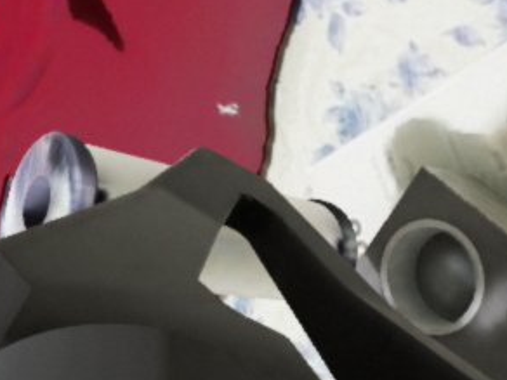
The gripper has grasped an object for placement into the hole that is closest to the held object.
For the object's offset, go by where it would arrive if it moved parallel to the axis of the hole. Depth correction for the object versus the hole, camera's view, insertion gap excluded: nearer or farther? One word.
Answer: nearer
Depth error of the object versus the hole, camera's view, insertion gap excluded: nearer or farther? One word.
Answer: farther
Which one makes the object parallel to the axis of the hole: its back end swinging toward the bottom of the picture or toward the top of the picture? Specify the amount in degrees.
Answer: 6 degrees down
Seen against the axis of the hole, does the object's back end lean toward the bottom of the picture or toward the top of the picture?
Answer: Up
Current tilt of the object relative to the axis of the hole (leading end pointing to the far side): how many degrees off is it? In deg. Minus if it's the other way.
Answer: 1
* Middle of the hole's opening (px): [428, 276]
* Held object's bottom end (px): [315, 253]
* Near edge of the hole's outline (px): [476, 277]
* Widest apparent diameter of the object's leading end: 107 px
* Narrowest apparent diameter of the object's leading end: 83 px
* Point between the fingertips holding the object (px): [201, 221]
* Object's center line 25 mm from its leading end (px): [220, 236]
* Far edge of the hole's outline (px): [386, 275]
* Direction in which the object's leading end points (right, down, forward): [0.76, 0.22, 0.61]
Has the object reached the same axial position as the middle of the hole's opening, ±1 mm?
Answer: No
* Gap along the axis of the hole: 34.5 mm
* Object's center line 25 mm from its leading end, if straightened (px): [217, 250]
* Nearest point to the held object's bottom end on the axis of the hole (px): [328, 277]
